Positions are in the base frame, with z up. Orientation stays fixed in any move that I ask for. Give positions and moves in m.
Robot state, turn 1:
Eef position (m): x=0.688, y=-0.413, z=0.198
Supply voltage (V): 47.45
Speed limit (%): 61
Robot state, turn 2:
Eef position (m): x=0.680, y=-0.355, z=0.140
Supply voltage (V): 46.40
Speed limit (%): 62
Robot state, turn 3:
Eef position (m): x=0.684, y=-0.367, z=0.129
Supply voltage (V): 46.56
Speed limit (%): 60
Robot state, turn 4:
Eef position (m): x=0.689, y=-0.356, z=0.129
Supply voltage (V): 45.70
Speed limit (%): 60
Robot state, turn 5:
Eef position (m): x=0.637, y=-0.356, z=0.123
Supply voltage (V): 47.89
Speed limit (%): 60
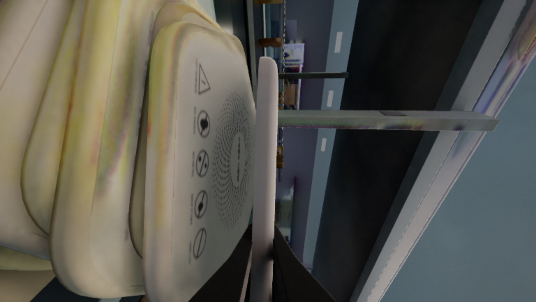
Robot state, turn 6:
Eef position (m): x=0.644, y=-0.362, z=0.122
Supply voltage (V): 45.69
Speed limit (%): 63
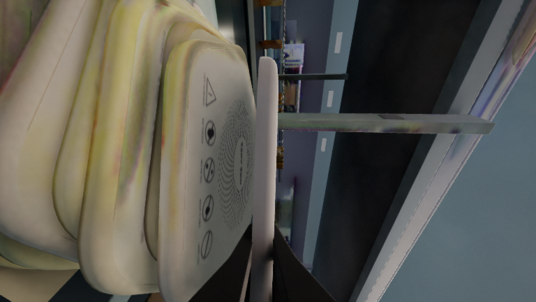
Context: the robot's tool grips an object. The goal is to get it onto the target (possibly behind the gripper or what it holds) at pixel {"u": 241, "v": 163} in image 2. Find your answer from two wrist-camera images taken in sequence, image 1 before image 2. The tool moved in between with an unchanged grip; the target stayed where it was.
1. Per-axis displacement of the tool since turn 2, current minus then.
x=-0.036, y=-0.007, z=-0.018
